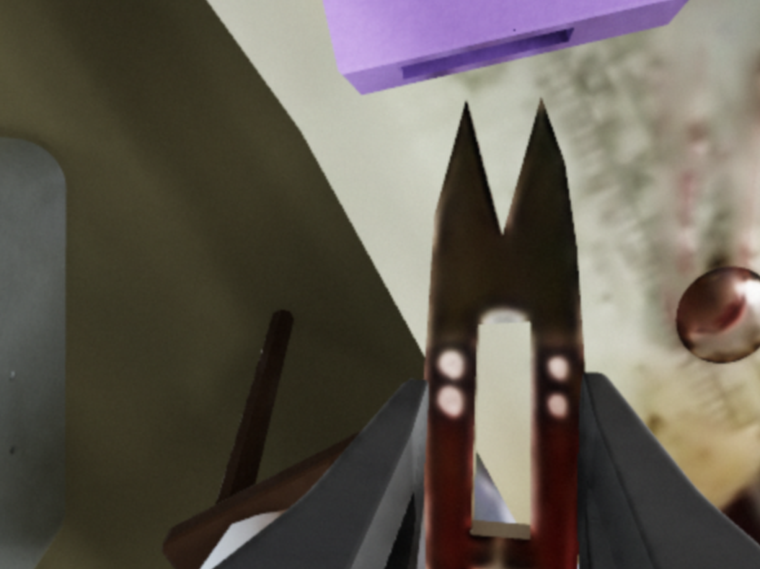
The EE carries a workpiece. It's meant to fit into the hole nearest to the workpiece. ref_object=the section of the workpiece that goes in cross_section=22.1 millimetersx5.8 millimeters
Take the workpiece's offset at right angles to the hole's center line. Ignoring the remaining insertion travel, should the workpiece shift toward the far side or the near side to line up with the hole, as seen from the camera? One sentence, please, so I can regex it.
It should shift toward the near side.

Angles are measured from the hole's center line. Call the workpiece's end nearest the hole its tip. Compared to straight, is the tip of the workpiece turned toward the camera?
No

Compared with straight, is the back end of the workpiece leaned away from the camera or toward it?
Toward the camera

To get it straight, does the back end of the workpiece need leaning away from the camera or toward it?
Away from the camera

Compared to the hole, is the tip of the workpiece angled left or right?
Right.

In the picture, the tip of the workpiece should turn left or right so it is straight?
left

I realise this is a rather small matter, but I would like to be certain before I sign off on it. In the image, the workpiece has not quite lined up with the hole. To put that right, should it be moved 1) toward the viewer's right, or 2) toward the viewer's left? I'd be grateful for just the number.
2

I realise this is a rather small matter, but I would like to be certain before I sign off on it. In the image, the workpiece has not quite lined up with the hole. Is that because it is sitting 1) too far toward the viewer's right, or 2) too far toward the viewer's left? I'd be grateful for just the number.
1

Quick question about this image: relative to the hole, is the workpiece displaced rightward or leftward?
It's displaced rightward.
